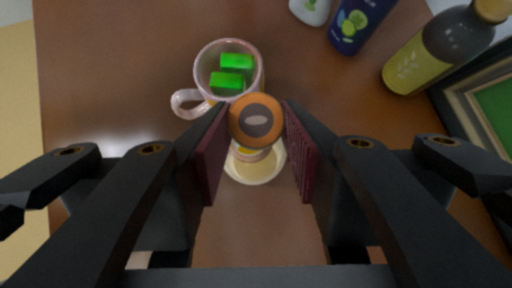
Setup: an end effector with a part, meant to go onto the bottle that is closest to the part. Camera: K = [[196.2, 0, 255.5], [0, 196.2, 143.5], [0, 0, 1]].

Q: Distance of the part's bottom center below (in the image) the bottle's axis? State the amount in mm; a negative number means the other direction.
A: -3.3
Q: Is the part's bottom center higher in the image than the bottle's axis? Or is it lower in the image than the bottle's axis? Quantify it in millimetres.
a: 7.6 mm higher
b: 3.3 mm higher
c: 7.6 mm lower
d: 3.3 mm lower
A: b
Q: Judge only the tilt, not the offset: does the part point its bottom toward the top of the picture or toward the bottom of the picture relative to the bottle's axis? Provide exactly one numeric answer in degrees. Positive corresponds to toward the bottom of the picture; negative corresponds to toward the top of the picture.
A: -7
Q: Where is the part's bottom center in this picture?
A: (256, 124)
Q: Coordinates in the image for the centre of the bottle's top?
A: (249, 138)
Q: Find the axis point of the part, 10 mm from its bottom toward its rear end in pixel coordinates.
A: (256, 121)
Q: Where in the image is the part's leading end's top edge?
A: (256, 98)
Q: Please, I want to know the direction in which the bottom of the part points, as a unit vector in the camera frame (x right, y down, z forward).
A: [0.01, 0.06, 1.00]
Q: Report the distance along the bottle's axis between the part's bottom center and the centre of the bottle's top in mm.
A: Can't tell exactly when looking along the axis: roughly 15 to 30 mm. A look from the side would help.
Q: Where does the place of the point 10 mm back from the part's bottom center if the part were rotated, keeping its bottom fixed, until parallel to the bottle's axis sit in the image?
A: (255, 119)
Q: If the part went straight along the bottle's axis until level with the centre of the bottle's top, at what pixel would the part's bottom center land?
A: (257, 134)
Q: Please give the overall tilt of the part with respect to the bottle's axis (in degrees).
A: 7
